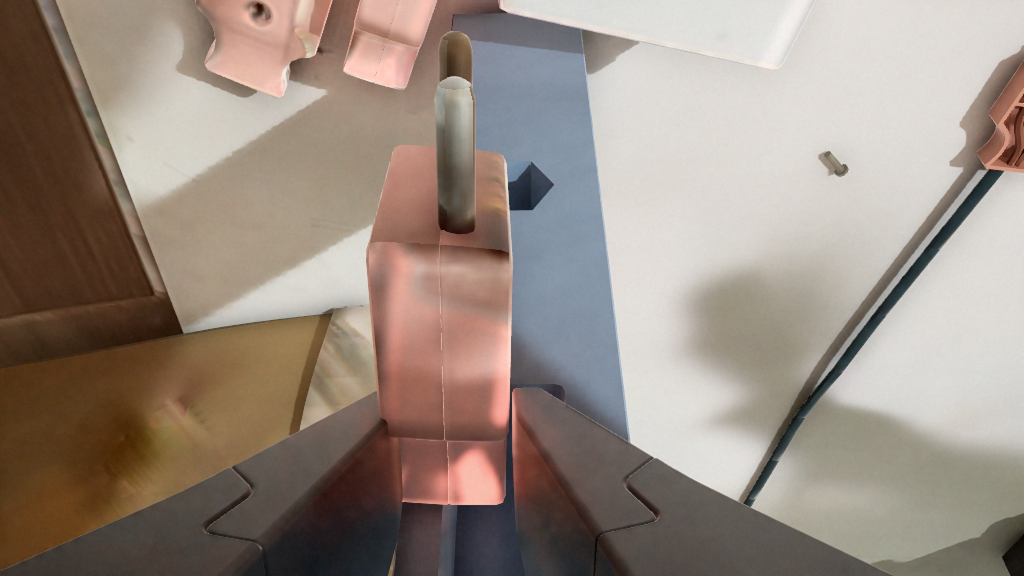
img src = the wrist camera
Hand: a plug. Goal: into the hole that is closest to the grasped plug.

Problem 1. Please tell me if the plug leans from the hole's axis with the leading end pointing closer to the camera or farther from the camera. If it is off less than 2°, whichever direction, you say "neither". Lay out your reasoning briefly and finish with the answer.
If it were straight, the plug would be seen about 33° from end-on
It's seen about 47° from end-on
Its tail end leans 47 - 33 = 14° farther from the camera, so its leading end points closer to the camera
Final answer: closer
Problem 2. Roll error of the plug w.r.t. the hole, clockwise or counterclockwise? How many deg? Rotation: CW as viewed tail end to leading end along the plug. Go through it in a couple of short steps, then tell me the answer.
Across its leading end, its midline runs from (401, 457) to (504, 457)
Matched to the hole, that would run from (401, 456) to (504, 458)
So it's rolled about 2° counterclockwise
Final answer: counterclockwise, 2°
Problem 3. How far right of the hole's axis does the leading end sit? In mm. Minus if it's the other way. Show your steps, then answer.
Leading end at (452, 457), hole at (507, 477)
Gap along the axis ≈ 3.5 mm
Pushed straight in, it lands at (454, 470)
Its miss has a component of 52.4 px left
Scale that way ≈ 6.59 px/mm
Offset = 52.4 / 6.59 = 8.0 mm
Final answer: -8.0
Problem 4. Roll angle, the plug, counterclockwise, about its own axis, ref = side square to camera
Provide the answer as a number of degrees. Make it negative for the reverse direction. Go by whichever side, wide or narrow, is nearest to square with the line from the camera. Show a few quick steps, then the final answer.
Across its leading end, its midline runs from (401, 457) to (504, 457)
Square to the camera, that would run from (401, 459) to (504, 456)
So it's rolled about 2° clockwise
Final answer: -2
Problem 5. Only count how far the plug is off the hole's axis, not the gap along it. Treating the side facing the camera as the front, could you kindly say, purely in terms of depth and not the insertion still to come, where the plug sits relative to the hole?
Behind it
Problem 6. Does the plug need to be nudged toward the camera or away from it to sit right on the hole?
Toward it
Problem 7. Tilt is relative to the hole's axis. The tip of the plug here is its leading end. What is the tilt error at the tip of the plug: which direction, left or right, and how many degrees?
Left, 4°
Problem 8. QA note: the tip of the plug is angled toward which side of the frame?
Left
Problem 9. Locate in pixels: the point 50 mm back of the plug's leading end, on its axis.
(449, 139)
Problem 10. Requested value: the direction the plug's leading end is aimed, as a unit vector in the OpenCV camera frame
[-0.03, 0.86, 0.51]
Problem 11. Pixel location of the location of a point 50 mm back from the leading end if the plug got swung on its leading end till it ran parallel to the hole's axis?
(420, 198)
